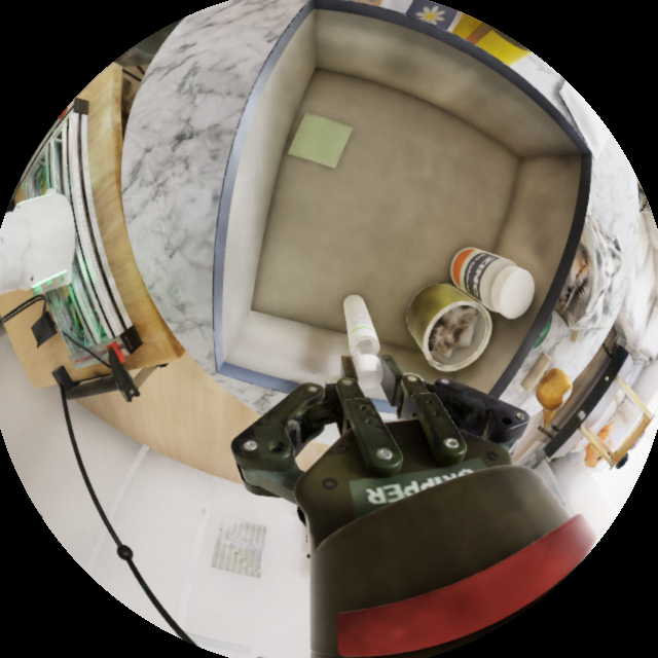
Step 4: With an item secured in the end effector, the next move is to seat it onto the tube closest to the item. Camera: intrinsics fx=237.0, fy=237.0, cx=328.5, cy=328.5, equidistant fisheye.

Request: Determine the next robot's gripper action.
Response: Tilt the item's back end 3.1° right and 12.9° toward the camera, pivoting on its leading end. Shift the item 3.1 mm right and 4.5 mm toward the camera. Then guide it straight on.
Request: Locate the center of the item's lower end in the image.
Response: (364, 365)
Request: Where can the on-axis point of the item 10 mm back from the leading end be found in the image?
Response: (366, 375)
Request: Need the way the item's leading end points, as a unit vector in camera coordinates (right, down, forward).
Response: [-0.01, -0.65, 0.76]
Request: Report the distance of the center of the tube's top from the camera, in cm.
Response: 18.5 cm
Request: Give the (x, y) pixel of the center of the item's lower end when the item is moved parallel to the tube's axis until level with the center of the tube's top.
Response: (362, 353)
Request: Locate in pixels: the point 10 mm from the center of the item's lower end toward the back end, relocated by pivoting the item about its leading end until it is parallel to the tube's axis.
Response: (366, 373)
